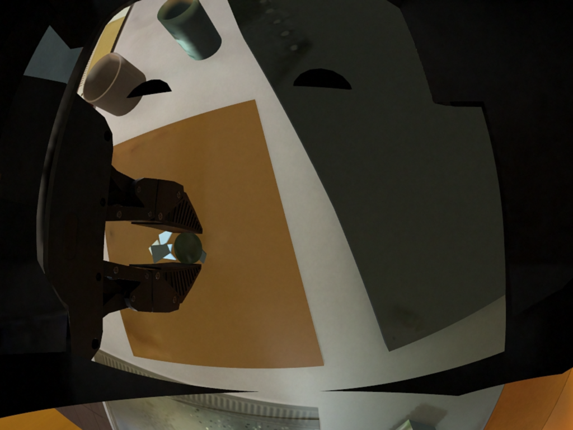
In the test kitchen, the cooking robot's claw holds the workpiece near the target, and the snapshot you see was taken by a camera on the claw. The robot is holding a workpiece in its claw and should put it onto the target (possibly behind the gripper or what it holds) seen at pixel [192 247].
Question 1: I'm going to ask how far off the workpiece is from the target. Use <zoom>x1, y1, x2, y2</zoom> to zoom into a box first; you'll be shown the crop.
<zoom>130, 200, 230, 300</zoom>
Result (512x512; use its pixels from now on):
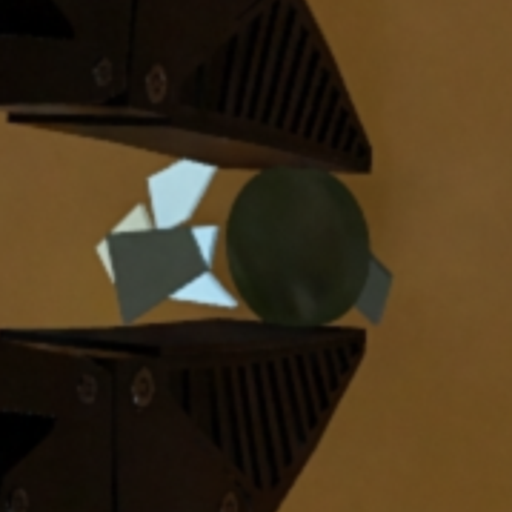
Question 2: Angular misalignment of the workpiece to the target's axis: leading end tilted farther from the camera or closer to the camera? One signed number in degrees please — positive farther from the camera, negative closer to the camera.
-10
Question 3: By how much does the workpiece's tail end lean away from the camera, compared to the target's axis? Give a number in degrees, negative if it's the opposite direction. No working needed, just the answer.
10
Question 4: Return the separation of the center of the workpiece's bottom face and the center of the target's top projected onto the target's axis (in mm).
4.9
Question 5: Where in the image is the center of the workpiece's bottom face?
(308, 245)
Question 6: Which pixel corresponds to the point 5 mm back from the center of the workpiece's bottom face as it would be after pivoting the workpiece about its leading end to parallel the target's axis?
(293, 248)
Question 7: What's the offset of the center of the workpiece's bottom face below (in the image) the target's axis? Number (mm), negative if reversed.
-0.1
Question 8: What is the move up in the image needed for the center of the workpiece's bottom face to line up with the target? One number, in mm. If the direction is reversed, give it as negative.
-0.1
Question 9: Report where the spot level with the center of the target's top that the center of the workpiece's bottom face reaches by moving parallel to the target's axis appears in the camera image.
(322, 243)
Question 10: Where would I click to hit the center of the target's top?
(321, 243)
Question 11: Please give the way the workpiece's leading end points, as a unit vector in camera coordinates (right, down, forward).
[0.30, 0.03, 0.95]
